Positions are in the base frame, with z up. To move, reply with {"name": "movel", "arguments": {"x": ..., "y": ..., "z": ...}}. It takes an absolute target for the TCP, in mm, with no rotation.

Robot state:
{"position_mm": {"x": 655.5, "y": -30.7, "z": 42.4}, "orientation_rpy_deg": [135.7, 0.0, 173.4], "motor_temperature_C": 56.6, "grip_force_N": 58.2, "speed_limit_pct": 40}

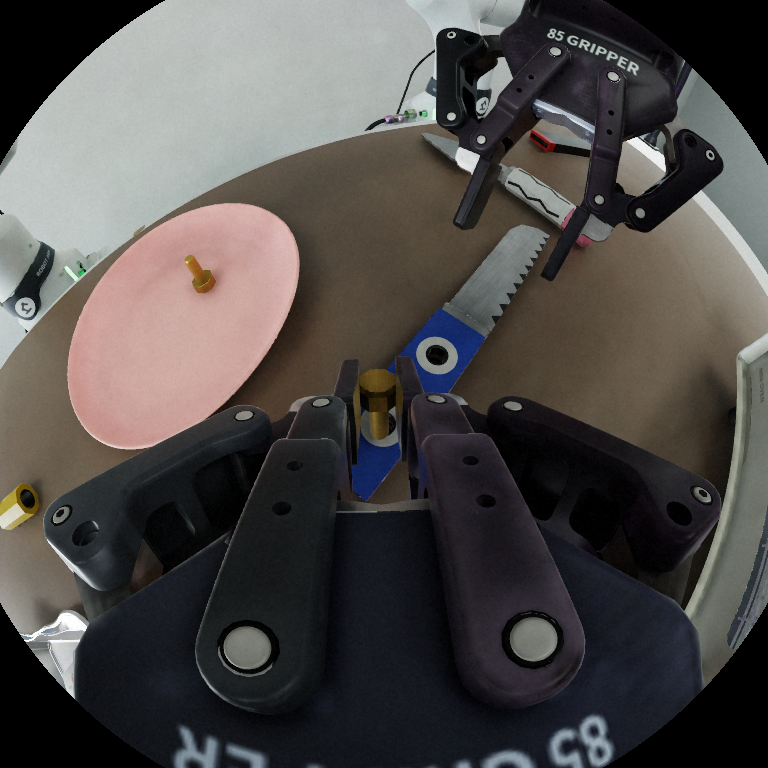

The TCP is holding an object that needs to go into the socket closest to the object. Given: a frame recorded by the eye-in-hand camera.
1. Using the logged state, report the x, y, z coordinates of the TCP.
{"x": 655.5, "y": -30.7, "z": 42.4}
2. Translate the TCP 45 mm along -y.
{"name": "movel", "arguments": {"x": 655.5, "y": -75.7, "z": 42.4}}
